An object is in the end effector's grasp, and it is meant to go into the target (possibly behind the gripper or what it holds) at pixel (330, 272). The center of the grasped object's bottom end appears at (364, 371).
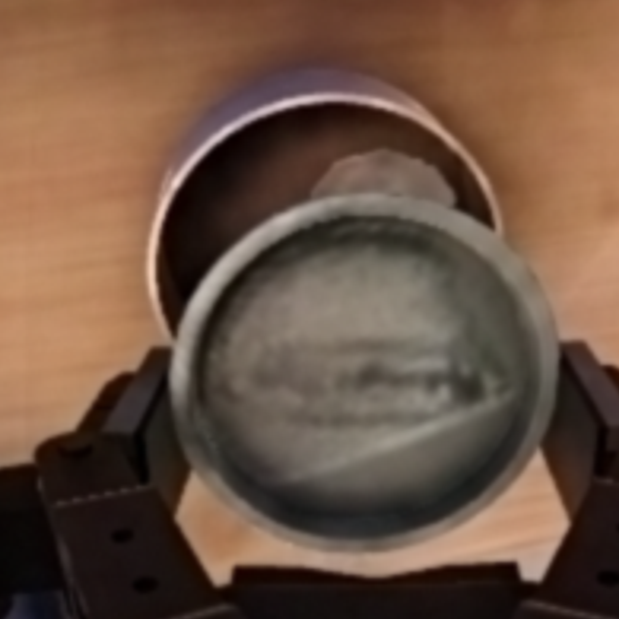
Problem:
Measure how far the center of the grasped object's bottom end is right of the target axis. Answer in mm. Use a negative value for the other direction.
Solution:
0.8

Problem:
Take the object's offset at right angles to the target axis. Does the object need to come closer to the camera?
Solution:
Yes.

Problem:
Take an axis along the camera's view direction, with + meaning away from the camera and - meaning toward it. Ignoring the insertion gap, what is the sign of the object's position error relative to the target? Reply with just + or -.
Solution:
+

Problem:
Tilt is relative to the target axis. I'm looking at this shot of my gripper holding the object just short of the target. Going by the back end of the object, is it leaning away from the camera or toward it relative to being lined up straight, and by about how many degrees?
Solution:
Toward the camera, 8°

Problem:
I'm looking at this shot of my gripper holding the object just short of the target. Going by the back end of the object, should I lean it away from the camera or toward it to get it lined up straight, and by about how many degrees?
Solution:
Away from the camera, 8°

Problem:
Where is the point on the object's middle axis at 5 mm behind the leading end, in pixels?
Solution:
(367, 383)

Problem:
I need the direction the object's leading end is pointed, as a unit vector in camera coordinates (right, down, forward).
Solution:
[-0.08, -0.22, 0.97]

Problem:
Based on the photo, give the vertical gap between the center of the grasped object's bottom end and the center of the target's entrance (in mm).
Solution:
6.3 mm

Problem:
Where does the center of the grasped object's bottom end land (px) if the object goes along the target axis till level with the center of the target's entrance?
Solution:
(358, 353)
